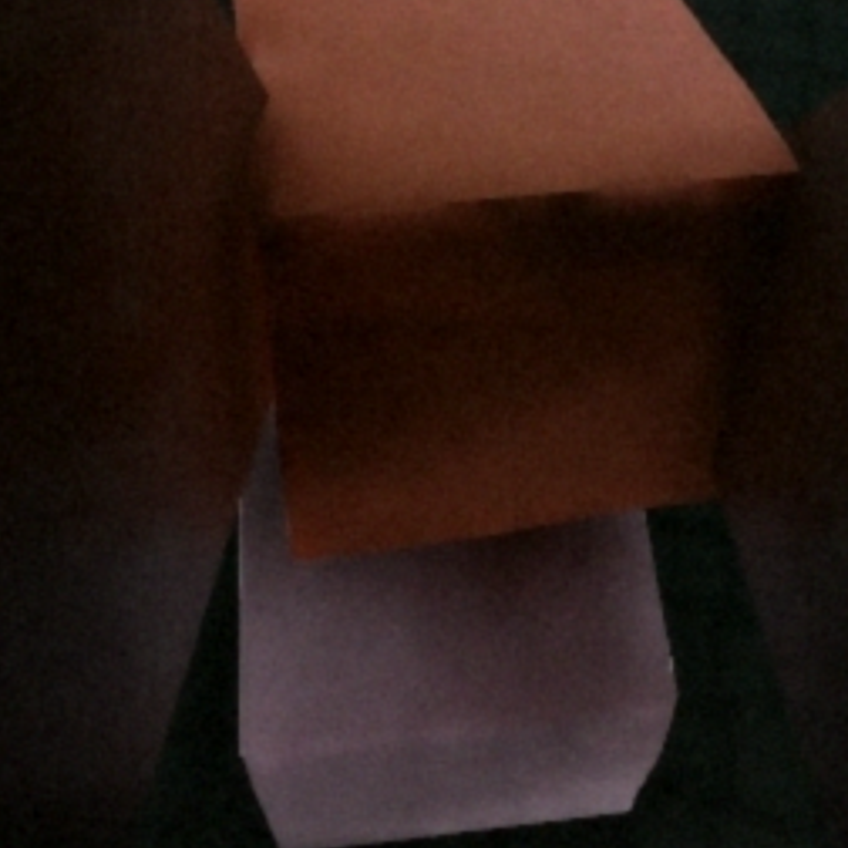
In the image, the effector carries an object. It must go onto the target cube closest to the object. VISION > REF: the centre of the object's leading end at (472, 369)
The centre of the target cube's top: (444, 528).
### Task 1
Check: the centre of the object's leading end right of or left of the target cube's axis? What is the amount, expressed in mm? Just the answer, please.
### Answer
right, 2.2 mm
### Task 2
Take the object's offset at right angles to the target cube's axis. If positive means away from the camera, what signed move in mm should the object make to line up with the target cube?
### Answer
-12.5 mm
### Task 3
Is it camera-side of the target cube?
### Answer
No.
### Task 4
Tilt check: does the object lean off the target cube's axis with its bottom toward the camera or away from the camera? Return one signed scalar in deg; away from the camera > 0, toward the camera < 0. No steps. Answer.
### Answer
-14
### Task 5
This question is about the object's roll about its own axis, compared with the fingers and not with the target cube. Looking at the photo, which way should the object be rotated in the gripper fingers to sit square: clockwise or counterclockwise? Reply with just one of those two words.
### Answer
clockwise
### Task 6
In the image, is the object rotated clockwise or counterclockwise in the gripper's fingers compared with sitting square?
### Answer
counterclockwise
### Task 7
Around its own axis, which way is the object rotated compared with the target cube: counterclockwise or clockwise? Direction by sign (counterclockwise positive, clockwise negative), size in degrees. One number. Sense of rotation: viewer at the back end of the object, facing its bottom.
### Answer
5
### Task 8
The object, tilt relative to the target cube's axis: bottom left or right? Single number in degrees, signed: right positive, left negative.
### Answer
-1
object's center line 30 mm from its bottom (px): (485, 60)
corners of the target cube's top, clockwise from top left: (237, 373), (612, 344), (687, 708), (228, 765)
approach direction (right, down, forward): [-0.07, 0.60, 0.80]
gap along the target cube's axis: 5.0 mm
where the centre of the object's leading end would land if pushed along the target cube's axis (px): (471, 399)
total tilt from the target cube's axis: 14 degrees
